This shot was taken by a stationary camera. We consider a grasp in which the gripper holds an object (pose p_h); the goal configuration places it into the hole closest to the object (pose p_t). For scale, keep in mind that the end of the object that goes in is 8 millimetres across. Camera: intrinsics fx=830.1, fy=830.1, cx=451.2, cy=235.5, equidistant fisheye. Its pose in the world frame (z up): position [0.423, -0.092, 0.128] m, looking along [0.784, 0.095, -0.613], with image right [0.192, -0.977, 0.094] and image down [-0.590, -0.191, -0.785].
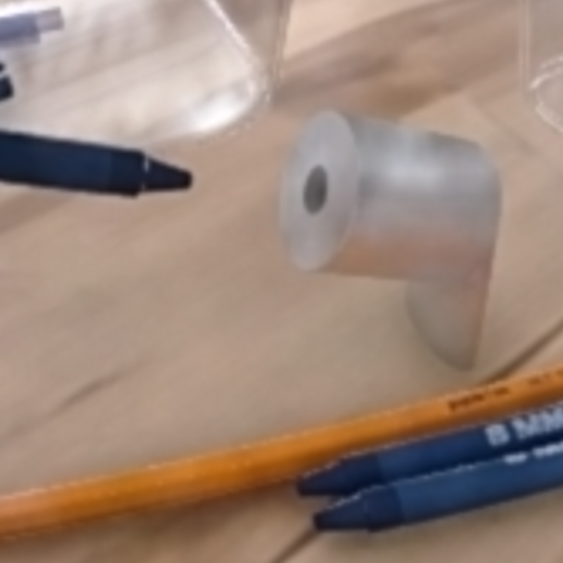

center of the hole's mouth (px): (315, 190)
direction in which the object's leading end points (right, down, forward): [0.78, 0.09, 0.62]
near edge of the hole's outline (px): (327, 191)
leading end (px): (191, 180)

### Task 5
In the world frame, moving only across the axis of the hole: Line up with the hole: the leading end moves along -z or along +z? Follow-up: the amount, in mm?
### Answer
+z, 1.9 mm

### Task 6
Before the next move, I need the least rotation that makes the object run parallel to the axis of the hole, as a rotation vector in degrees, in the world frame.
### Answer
[0, 0, -1]
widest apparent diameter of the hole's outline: 51 px
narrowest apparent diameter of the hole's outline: 23 px

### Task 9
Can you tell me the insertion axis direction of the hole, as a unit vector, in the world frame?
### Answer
[0.57, -0.73, -0.38]
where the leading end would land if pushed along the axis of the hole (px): (310, 198)

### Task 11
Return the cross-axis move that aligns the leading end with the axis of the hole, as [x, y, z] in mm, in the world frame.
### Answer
[0.2, -0.8, 1.9]
